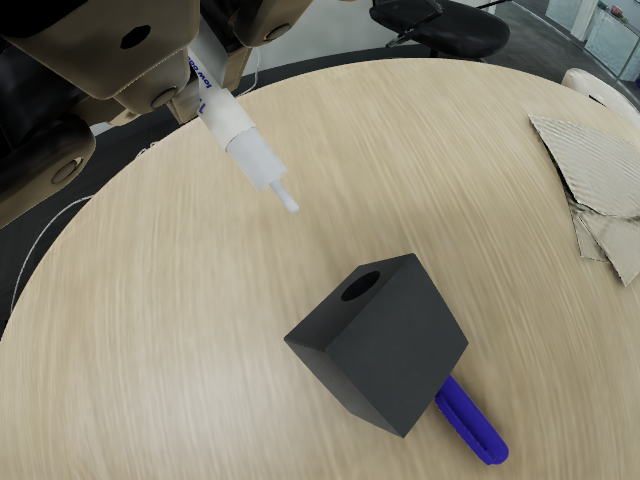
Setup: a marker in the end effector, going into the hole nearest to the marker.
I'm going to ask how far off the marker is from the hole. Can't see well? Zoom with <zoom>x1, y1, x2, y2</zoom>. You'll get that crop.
<zoom>160, 140, 400, 380</zoom>
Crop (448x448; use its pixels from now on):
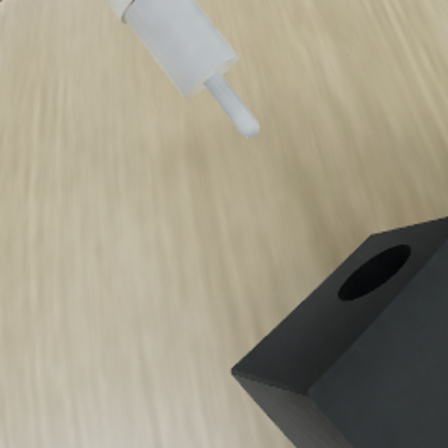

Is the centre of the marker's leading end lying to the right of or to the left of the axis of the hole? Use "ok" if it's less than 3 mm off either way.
ok

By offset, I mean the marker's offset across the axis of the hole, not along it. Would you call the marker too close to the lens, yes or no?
No

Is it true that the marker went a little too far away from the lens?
Yes

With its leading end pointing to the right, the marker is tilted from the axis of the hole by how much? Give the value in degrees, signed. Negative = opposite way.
1

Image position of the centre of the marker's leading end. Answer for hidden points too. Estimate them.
[255, 135]

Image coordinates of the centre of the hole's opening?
[374, 272]

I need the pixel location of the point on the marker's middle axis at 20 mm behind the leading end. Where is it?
[172, 25]

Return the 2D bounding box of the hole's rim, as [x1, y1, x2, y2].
[338, 244, 410, 301]

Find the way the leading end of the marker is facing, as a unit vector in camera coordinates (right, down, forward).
[0.60, 0.79, 0.10]

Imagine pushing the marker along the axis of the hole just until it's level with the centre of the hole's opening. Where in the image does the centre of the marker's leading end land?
[359, 276]
